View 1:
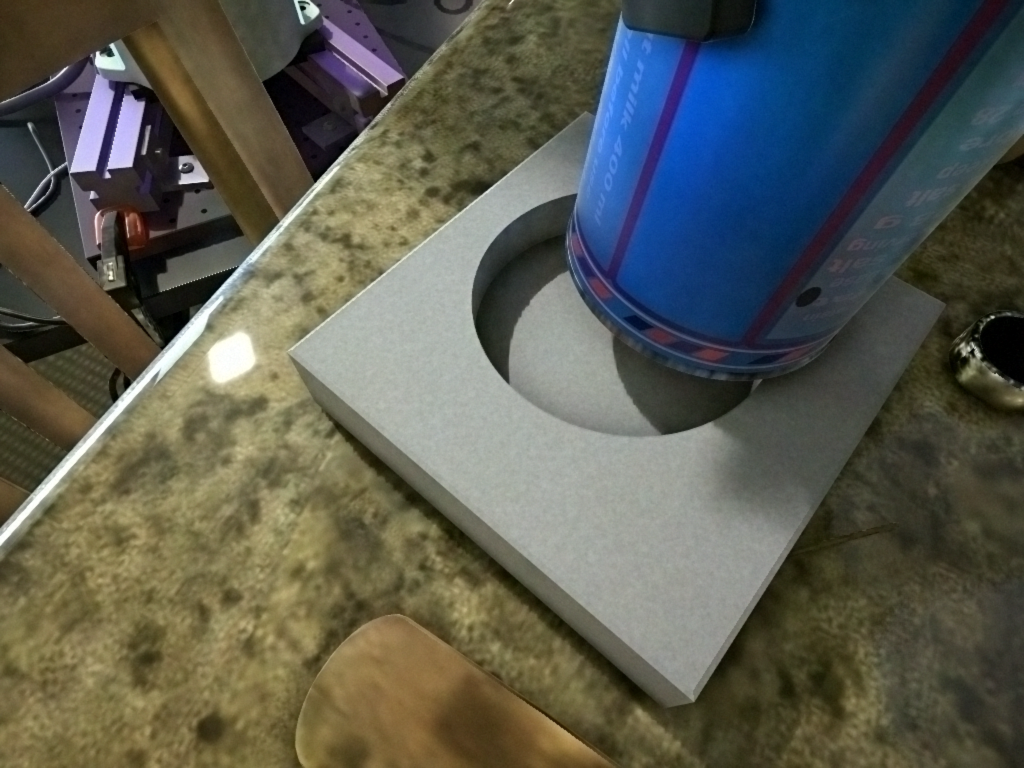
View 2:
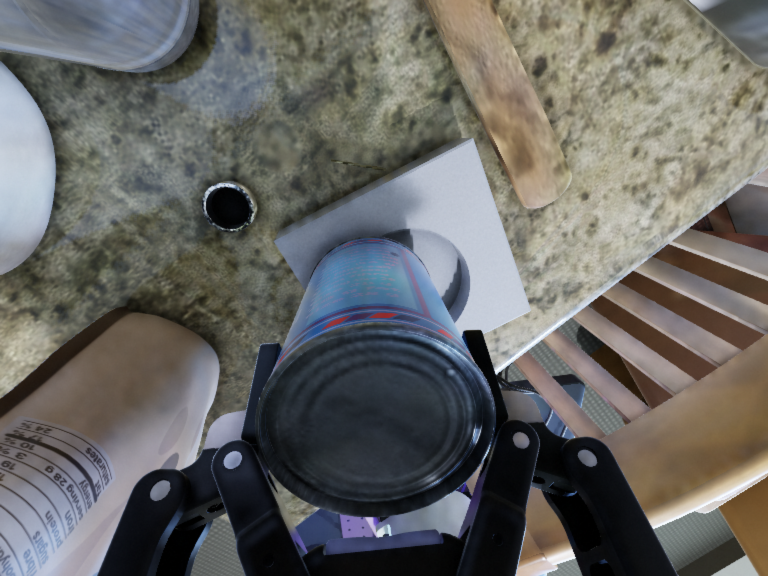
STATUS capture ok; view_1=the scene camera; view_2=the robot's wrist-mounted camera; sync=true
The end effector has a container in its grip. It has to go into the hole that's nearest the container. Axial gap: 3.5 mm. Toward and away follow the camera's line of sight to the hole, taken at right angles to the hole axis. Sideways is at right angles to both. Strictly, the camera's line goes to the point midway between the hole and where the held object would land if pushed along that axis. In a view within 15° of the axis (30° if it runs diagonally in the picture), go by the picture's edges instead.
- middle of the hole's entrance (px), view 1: [623, 298]
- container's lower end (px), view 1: [704, 260]
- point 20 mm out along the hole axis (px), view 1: [637, 245]
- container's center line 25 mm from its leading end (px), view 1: [743, 187]
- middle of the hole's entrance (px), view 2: [408, 291]
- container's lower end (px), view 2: [370, 296]
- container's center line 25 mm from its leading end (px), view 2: [371, 314]
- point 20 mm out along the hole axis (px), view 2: [415, 305]
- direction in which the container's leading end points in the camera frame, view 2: [-0.05, -0.36, 0.93]
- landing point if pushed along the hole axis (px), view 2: [370, 294]
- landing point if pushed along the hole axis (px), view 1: [701, 269]

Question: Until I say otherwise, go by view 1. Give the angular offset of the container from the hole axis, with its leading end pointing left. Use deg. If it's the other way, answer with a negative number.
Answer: +4

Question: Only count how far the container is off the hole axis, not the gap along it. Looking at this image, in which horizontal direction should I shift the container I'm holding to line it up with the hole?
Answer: To the left.

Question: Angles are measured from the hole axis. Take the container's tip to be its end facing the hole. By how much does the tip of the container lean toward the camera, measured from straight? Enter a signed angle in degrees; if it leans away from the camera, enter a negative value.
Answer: 3°

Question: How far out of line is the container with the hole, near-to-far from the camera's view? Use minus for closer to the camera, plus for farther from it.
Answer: +17 mm

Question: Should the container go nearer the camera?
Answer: Yes
